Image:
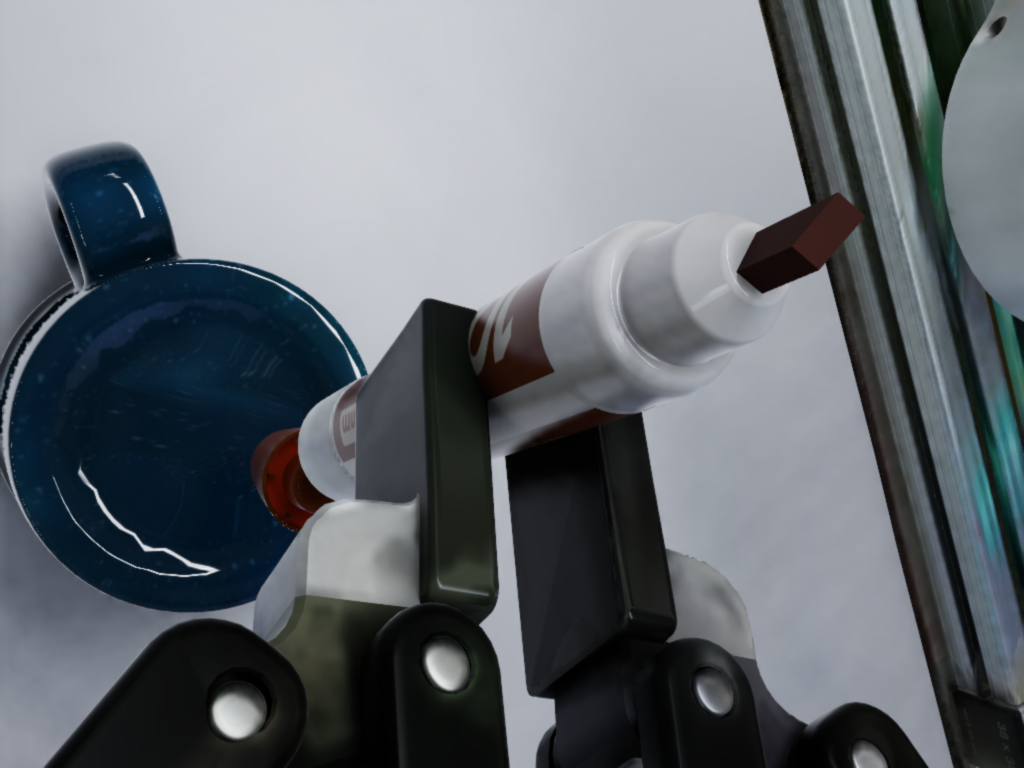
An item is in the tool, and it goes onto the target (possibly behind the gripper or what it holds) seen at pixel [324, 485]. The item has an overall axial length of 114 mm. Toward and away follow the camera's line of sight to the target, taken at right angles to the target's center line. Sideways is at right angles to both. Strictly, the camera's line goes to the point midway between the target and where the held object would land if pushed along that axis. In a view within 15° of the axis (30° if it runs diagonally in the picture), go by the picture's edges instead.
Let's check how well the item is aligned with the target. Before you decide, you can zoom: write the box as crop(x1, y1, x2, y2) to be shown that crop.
crop(240, 340, 450, 550)
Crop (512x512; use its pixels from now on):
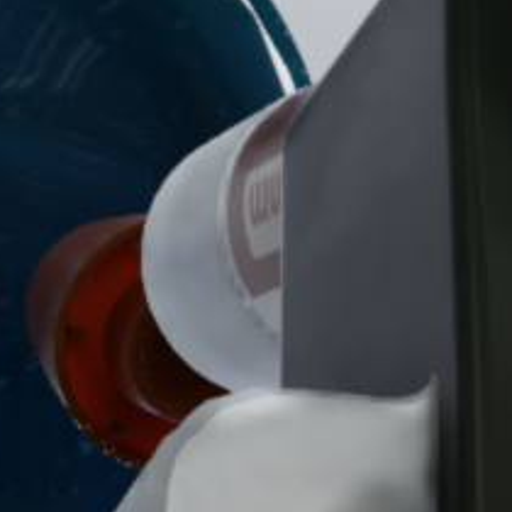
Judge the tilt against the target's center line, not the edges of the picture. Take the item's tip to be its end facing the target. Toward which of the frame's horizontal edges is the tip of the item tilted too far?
Toward the bottom edge
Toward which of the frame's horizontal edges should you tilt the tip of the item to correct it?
Toward the top edge
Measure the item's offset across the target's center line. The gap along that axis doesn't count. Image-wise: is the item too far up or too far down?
Too far up
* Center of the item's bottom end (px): [272, 263]
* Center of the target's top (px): [206, 353]
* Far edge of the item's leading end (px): [393, 312]
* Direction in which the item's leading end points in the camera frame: [-0.45, 0.20, 0.87]
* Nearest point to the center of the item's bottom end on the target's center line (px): [248, 373]
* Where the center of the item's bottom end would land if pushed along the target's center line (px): [229, 249]
